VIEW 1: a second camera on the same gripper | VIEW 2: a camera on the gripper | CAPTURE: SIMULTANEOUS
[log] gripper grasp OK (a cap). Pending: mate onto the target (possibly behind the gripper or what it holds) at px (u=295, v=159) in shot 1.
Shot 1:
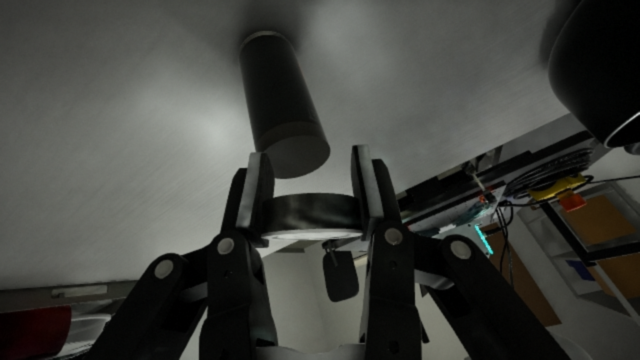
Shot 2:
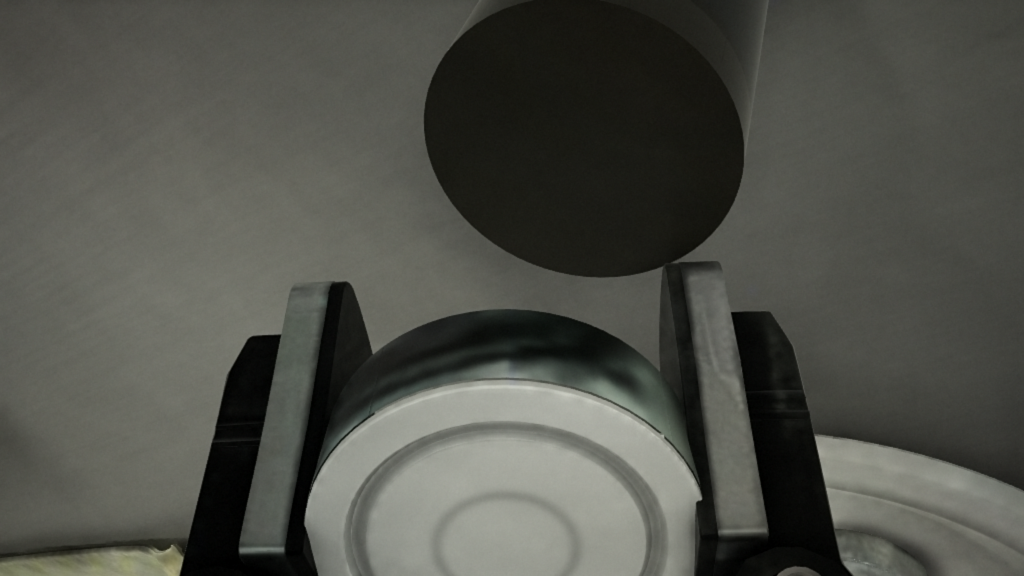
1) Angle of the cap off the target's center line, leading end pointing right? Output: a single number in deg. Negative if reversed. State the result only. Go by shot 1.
+14
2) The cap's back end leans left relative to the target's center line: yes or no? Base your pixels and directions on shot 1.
Yes
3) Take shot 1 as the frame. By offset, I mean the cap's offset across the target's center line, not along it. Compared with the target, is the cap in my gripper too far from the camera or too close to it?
It's too close to the camera.
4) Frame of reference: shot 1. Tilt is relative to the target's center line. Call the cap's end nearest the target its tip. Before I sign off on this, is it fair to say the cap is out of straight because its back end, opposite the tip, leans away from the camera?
Yes
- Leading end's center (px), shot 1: (311, 204)
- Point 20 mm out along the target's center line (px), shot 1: (304, 191)
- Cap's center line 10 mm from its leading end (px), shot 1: (312, 229)
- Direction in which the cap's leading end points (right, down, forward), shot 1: [-0.04, -0.95, 0.30]
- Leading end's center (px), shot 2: (508, 465)
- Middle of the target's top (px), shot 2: (578, 151)
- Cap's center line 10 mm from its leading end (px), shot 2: (506, 529)
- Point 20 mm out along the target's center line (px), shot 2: (541, 249)
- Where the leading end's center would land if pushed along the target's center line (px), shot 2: (574, 266)
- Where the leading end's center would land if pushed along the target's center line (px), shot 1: (292, 139)
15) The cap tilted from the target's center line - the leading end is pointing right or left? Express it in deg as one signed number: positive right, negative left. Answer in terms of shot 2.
-10
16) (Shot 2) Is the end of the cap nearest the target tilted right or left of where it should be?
left
